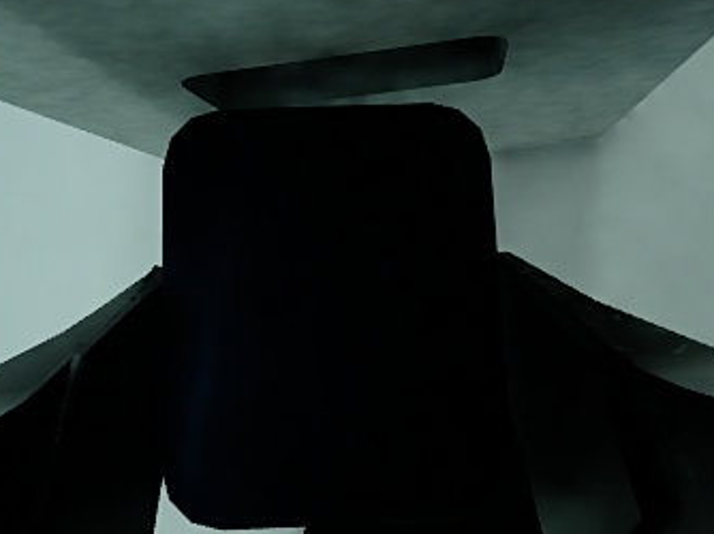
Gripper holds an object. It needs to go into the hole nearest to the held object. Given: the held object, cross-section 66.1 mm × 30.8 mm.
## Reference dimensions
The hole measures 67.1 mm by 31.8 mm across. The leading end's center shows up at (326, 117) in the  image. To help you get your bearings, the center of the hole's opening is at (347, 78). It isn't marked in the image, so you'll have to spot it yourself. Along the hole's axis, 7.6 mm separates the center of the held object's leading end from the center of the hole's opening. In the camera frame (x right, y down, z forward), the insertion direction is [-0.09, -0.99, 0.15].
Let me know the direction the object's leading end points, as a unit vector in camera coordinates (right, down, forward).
[-0.04, -0.99, 0.16]

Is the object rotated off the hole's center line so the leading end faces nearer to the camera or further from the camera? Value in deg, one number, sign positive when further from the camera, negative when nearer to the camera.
1

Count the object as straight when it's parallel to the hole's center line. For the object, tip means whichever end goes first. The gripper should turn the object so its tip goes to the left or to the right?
So the tip goes to the left.

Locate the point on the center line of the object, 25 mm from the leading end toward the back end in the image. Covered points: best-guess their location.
(330, 232)

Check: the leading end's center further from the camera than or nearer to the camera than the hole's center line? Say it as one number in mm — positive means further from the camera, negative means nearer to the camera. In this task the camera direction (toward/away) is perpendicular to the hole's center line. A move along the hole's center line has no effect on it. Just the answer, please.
2

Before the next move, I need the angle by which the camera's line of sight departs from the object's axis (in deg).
76

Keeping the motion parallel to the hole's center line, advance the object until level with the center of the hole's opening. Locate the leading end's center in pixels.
(323, 83)

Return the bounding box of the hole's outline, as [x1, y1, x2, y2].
[170, 31, 511, 113]

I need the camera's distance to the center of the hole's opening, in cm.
14.8 cm

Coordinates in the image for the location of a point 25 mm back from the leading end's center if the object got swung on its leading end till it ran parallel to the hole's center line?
(336, 231)

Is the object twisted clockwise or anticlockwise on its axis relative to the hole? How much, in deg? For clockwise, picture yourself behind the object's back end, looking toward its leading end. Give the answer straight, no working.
10° clockwise
